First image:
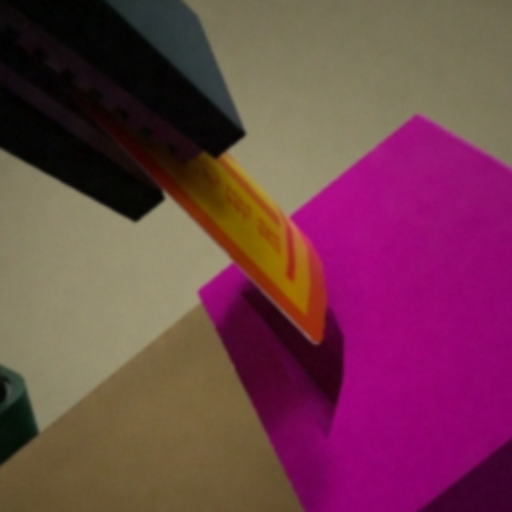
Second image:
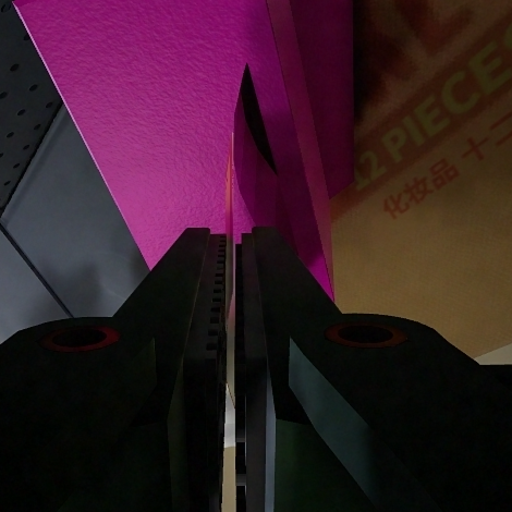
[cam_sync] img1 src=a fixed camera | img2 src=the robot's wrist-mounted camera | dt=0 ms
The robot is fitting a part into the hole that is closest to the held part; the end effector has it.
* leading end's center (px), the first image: (290, 259)
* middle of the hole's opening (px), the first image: (304, 332)
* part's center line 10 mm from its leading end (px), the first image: (242, 209)
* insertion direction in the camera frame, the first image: [0.61, 0.72, 0.33]
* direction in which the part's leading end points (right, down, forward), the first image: [0.66, 0.66, 0.36]
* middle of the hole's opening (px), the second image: (259, 186)
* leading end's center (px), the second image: (249, 237)
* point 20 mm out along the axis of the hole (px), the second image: (256, 243)
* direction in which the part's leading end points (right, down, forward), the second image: [0.01, -0.77, 0.63]
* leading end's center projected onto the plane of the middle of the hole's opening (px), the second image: (250, 221)
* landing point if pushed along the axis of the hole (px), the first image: (316, 291)

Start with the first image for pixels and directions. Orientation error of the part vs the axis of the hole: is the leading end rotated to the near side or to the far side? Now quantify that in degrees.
2 deg to the far side

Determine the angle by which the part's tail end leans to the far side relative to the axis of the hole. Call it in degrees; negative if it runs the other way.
-2

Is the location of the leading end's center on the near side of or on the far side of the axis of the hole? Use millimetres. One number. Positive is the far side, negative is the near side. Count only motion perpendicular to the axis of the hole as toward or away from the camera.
9

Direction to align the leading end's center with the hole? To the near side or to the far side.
near side

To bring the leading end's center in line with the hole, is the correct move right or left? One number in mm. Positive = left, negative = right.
5

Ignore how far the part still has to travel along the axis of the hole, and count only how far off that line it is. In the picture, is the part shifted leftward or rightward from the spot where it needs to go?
It's shifted rightward.

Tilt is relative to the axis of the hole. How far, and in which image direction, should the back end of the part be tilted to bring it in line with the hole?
4° to the right
